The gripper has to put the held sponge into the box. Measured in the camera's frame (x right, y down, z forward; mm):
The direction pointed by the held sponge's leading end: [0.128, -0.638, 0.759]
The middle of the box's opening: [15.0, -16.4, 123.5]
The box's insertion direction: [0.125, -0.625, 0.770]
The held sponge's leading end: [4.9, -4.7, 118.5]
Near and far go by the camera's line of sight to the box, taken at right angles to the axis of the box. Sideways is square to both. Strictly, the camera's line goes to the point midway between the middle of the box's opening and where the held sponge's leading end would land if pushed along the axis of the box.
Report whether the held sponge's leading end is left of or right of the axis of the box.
left
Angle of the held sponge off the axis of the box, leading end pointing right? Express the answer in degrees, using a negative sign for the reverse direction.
0
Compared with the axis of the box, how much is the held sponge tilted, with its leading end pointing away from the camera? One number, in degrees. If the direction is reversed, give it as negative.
-1
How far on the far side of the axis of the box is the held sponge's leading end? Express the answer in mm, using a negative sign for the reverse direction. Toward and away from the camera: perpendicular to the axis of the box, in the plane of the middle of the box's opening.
6
